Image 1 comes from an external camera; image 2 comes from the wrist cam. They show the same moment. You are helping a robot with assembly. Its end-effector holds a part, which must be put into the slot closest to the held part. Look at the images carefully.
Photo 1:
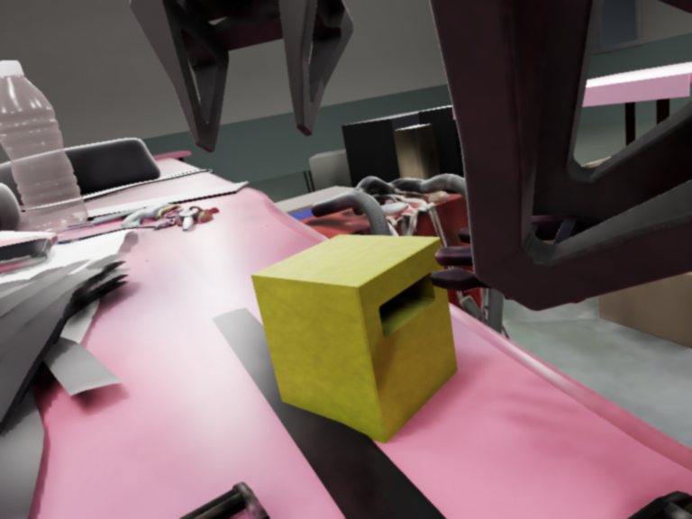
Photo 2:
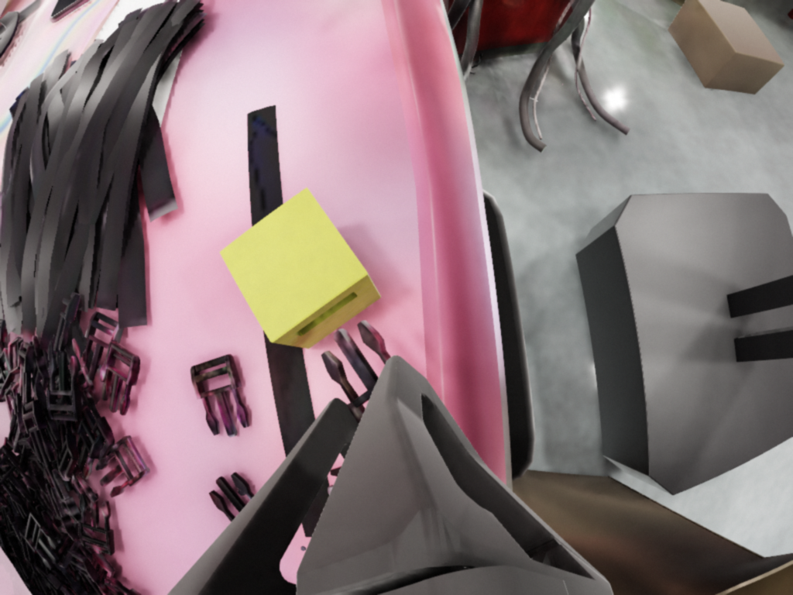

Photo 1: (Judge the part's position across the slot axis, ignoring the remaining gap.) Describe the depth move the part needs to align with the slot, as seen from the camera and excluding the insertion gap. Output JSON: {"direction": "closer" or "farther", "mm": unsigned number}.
{"direction": "farther", "mm": 3.6}
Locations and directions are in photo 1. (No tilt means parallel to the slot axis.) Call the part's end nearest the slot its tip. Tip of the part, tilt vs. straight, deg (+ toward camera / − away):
-2°
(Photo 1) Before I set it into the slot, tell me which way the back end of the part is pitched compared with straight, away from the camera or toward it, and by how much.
Toward the camera by 2°
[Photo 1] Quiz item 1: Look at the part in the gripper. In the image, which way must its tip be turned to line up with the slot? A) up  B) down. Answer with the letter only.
A
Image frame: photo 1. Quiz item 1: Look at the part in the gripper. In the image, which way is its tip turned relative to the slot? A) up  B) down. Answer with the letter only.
B
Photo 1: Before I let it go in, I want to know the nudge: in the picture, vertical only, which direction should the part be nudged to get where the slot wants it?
Down
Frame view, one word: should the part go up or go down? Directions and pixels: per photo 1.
down
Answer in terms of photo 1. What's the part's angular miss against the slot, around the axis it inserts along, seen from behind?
21 degrees counterclockwise
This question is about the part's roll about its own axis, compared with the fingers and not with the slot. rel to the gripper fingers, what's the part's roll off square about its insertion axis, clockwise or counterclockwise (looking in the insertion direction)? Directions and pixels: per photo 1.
counterclockwise
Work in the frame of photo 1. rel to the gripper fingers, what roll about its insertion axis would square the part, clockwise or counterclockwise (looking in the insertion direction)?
clockwise
